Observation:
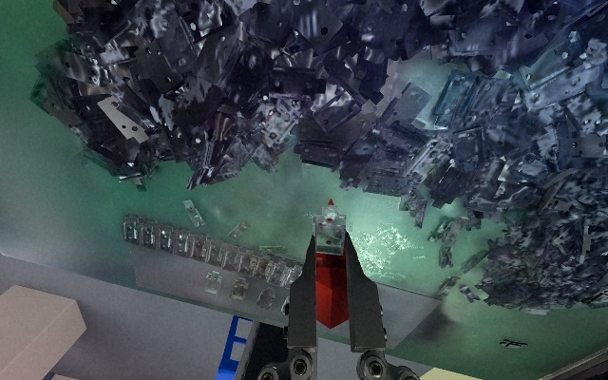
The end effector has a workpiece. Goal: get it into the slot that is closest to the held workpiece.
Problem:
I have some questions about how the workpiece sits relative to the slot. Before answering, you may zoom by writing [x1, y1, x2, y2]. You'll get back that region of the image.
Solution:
[280, 180, 390, 290]
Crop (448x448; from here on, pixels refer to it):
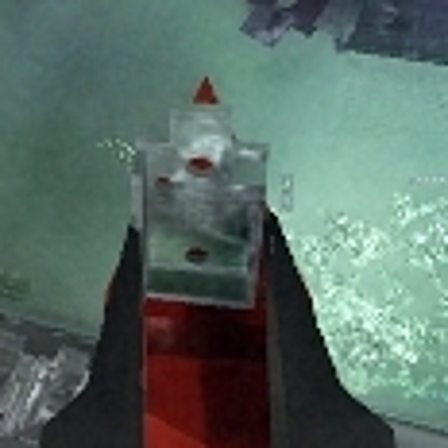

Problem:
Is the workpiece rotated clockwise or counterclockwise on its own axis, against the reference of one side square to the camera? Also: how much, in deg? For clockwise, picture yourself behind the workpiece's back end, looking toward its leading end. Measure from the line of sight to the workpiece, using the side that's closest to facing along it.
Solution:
4° clockwise

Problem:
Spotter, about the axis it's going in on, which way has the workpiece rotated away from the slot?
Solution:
Clockwise

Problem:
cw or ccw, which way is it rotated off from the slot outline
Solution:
cw

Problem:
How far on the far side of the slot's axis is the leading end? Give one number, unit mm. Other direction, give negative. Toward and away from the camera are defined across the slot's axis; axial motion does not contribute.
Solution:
3

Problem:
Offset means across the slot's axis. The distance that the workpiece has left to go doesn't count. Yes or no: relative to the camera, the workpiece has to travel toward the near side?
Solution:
Yes

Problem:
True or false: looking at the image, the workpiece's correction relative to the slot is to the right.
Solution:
True

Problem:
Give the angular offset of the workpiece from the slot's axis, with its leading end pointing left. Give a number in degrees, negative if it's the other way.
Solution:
0

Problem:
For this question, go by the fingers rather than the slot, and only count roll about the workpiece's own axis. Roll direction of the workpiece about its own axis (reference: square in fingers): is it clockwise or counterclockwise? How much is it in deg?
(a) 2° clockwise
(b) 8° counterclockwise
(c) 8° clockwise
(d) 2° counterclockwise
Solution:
c

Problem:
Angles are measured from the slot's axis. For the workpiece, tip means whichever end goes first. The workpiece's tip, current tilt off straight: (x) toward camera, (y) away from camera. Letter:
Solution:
y

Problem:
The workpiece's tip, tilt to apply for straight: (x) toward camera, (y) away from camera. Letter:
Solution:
x

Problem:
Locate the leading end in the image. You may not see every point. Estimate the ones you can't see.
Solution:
[196, 285]

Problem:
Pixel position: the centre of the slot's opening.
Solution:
[209, 339]

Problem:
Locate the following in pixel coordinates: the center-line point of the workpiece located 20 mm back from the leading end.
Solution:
[198, 205]

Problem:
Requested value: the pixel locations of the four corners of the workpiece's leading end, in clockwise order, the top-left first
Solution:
[141, 263], [256, 275], [254, 309], [136, 296]

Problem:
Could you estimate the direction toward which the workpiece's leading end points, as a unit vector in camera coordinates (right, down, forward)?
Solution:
[0.05, 0.76, 0.65]

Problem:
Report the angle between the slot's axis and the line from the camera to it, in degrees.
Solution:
42

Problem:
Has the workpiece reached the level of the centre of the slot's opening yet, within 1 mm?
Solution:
No

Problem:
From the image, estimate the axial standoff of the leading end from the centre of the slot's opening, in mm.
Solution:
9

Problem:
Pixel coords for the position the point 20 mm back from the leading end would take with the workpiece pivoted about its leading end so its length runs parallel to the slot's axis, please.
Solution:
[199, 188]

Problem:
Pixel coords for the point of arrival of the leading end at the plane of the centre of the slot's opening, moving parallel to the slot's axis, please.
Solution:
[195, 324]
